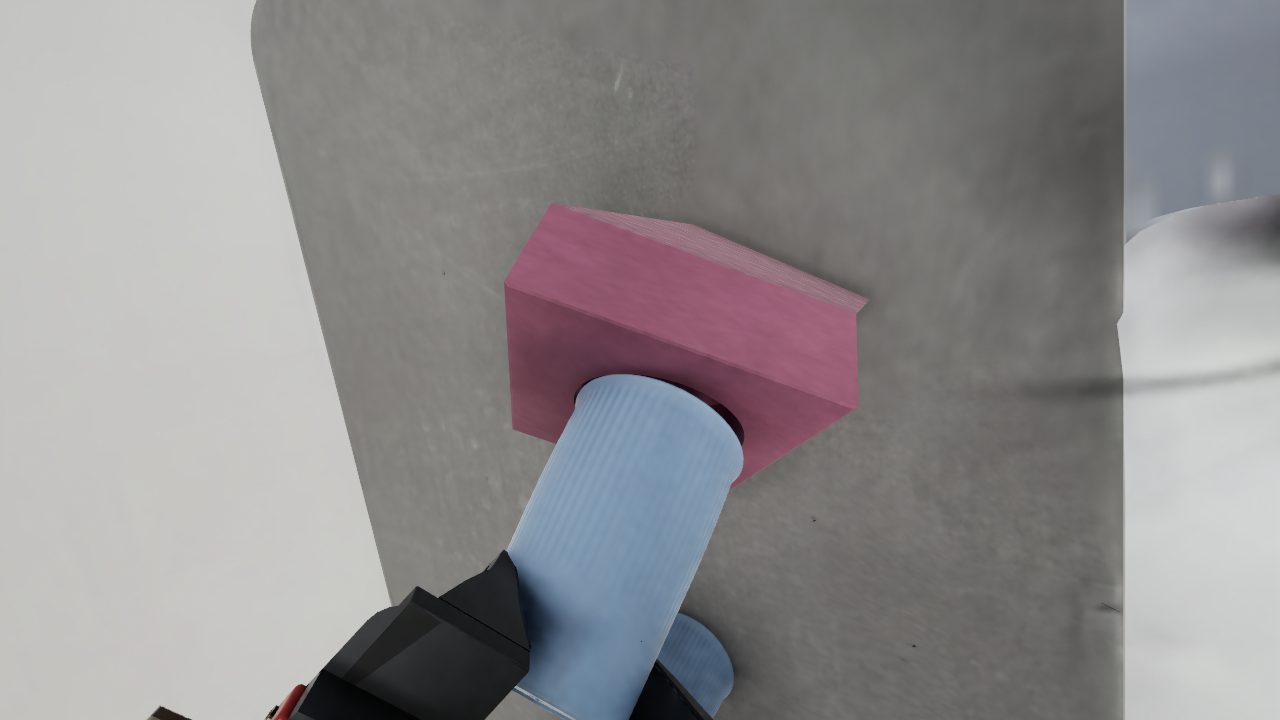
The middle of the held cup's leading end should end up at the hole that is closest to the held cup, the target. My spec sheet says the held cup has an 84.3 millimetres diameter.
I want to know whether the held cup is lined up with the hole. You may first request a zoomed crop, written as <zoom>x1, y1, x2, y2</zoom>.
<zoom>400, 230, 890, 720</zoom>
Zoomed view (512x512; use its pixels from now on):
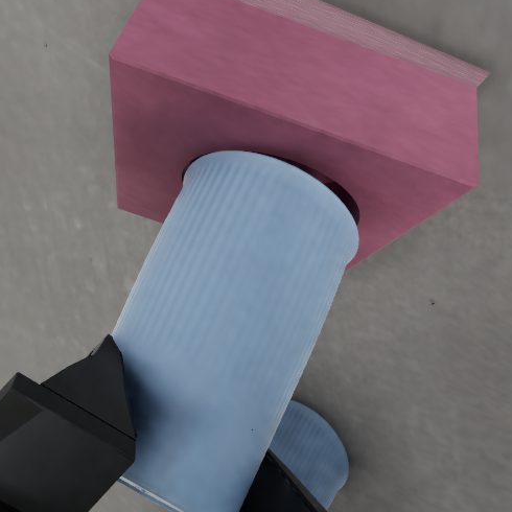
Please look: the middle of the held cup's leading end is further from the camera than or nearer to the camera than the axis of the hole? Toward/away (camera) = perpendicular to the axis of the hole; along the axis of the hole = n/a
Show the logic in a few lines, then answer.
Leading end at (267, 216), hole at (267, 202)
Gap along the axis ≈ 9.3 mm
Pushed straight in, it lands at (271, 198)
Its miss has a component of 5.0 px nearer to the camera
Scale that way ≈ 0.94 px/mm
Offset = 5.0 / 0.94 = 5.3 mm
So: nearer
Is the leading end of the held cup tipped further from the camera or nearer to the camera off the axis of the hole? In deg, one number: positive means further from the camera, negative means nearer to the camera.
8
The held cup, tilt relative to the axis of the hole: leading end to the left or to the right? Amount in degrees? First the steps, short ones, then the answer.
Leading end at (267, 216)
50 mm back along its center line: (221, 317)
If it were straight, that would be at (237, 328)
The difference has a component of 18.4 px to the left
At about 2.56 px/mm, that's 18.4 / 2.56 = 7.2 mm
Its back end leans asin(7.2 / 50) = 8° that way, so its leading end points to the right
So: right, 8°
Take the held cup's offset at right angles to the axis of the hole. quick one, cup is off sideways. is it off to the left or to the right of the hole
to the right
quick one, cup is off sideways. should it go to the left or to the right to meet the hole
to the left
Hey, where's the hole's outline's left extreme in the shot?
(181, 179)
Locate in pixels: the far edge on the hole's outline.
(259, 235)
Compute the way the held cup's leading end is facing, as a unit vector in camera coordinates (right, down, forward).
[0.37, -0.67, 0.64]
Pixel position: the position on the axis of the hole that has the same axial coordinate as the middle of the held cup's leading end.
(263, 220)
